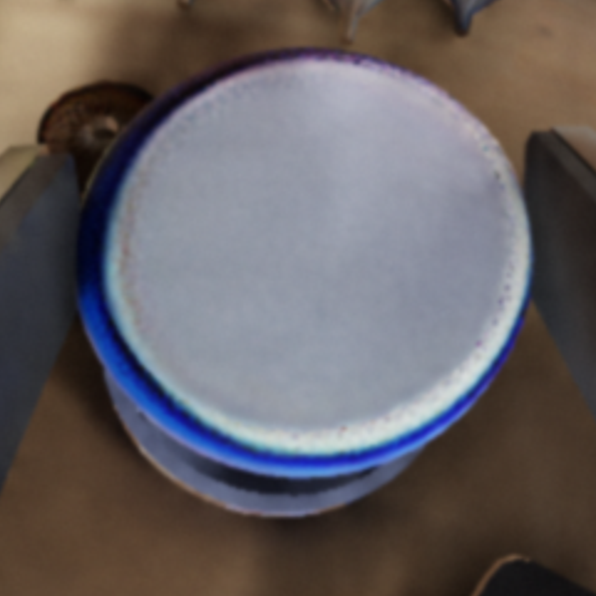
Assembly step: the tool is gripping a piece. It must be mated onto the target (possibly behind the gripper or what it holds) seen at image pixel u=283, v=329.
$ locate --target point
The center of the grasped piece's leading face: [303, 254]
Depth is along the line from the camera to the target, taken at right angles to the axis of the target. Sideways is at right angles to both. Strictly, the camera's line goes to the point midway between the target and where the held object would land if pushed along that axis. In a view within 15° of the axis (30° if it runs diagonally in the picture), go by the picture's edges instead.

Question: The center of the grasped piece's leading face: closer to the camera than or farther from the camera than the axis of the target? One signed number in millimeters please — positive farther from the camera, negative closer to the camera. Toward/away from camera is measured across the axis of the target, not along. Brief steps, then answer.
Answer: Lower end at [303, 254], target at [283, 329]
Gap along the axis ≈ 16.3 mm
Pushed straight on, it lands at [281, 308]
Its miss has a component of 18.1 px farther from the camera
Scale that way ≈ 7.63 px/mm
Offset = 18.1 / 7.63 = 2.4 mm
So: +2.4
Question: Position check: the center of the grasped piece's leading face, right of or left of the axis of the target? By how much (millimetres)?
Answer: left, 1.2 mm
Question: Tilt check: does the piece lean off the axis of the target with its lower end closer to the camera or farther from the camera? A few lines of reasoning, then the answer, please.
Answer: Lower end at [303, 254]
10 mm back along its center line: [301, 208]
If it were straight, that would be at [321, 209]
The difference has a component of 6.1 px closer to the camera
At about 9.46 px/mm, that's 6.1 / 9.46 = 0.6 mm
Its top leans asin(0.6 / 10) = 3° that way, so its lower end points farther from the camera
So: farther
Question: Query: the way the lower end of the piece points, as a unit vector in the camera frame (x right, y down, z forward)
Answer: [-0.01, 0.47, 0.88]
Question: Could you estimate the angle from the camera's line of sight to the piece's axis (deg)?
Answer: 25 deg
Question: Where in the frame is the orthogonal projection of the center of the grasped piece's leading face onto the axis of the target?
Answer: [306, 277]
